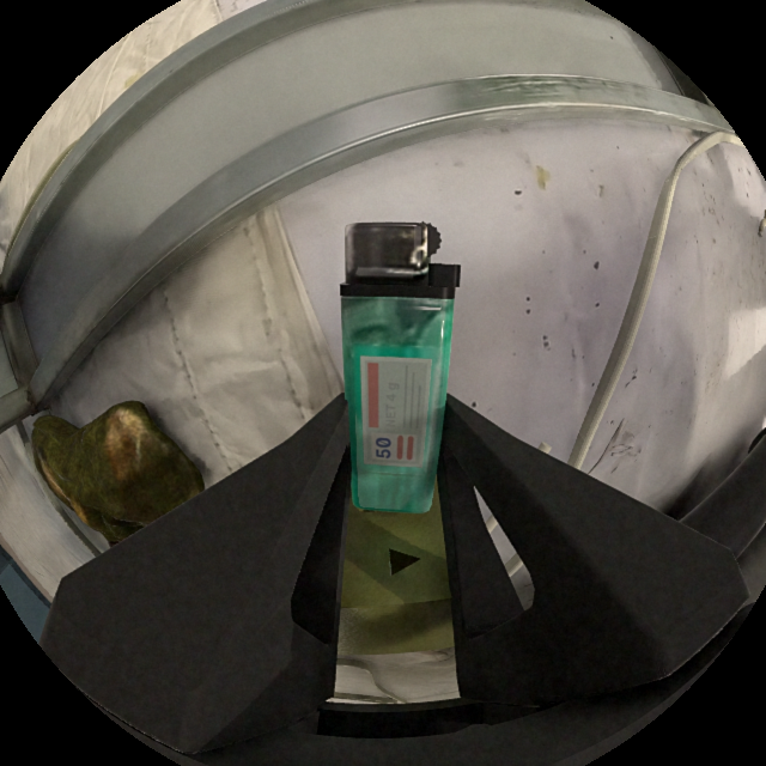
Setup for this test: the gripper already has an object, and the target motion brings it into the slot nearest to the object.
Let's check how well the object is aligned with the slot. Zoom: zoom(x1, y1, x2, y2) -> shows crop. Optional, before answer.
zoom(210, 180, 610, 580)
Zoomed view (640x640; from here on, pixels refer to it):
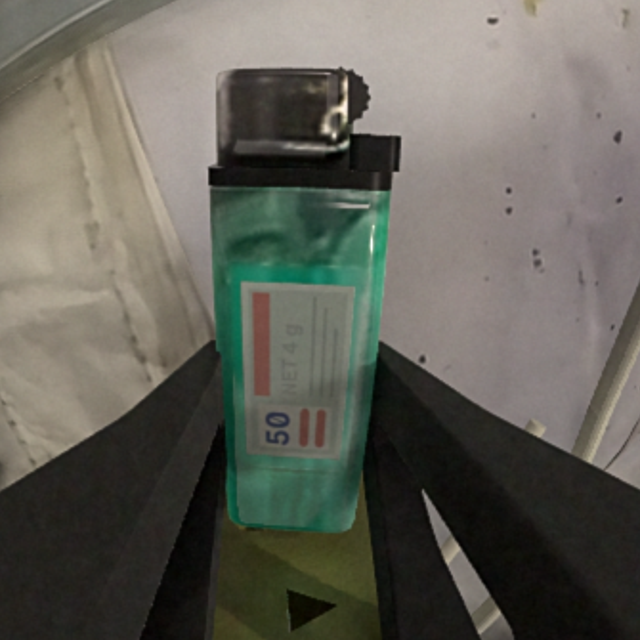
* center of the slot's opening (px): (294, 509)
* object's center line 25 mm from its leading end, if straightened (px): (283, 406)
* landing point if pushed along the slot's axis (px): (292, 529)
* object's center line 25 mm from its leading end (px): (294, 413)
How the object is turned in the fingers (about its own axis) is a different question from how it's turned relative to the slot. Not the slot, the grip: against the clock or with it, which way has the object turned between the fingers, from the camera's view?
with
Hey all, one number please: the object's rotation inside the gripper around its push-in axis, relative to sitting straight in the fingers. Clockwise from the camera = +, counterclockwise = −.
6.7°
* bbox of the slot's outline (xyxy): [234, 489, 356, 530]
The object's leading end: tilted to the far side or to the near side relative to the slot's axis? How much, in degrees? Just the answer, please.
5.6° to the far side
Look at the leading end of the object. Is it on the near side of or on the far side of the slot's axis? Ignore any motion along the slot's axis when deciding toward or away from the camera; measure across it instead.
near side
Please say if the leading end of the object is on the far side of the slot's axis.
no
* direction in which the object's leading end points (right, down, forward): [0.00, 0.91, 0.41]
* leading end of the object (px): (291, 512)
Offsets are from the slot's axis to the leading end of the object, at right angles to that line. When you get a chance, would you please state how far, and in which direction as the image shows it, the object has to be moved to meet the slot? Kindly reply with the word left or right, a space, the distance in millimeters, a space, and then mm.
right 0.8 mm
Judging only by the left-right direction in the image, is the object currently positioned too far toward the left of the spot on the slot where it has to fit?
Yes
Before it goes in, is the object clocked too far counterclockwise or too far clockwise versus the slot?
clockwise
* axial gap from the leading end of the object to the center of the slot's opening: 4.8 mm
